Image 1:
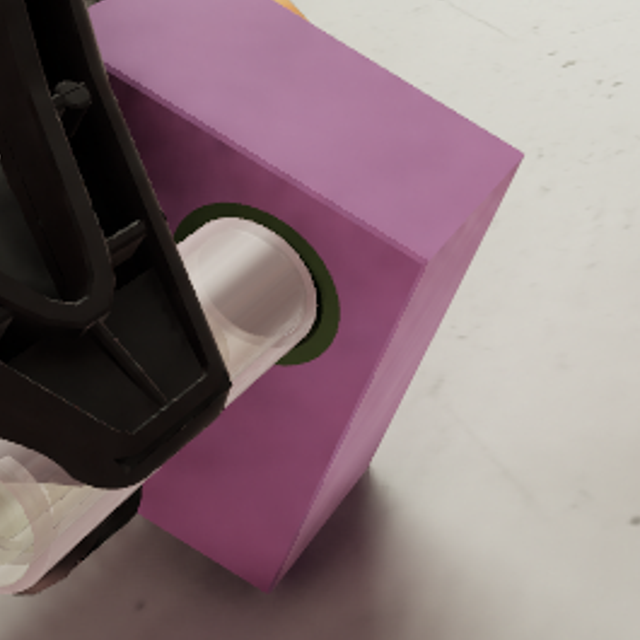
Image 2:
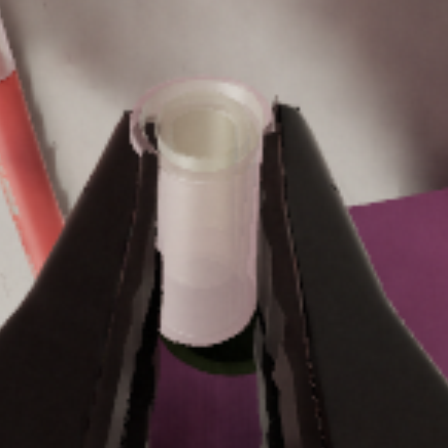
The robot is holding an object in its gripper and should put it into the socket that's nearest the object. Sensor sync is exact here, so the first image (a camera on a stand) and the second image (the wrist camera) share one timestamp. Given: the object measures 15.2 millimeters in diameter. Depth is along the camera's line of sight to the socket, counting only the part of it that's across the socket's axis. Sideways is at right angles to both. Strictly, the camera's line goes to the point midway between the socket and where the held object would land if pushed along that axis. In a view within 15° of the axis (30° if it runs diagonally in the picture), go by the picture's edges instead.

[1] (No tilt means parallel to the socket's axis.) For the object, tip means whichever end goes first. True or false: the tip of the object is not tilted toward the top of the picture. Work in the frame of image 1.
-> True

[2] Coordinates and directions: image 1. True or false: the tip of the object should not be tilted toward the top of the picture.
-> False

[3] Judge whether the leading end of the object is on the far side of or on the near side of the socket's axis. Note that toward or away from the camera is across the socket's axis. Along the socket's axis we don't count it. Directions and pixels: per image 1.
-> Near side

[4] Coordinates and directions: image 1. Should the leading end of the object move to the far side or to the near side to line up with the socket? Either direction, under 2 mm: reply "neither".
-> Far side
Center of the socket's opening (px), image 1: [254, 286]
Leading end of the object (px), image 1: [252, 283]
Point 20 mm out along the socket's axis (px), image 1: [128, 402]
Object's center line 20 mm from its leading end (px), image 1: [115, 395]
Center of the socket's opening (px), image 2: [228, 312]
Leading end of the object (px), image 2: [198, 297]
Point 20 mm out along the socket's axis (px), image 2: [238, 228]
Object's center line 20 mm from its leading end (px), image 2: [200, 213]
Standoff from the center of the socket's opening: 3.5 mm
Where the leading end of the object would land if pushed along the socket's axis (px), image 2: [198, 310]
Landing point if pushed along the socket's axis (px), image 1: [272, 265]

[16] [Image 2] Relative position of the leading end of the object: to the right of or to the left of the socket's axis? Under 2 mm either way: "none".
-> Left

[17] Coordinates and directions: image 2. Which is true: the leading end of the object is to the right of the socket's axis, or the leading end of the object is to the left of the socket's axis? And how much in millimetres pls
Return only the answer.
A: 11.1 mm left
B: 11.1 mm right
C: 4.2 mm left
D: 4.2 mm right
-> C
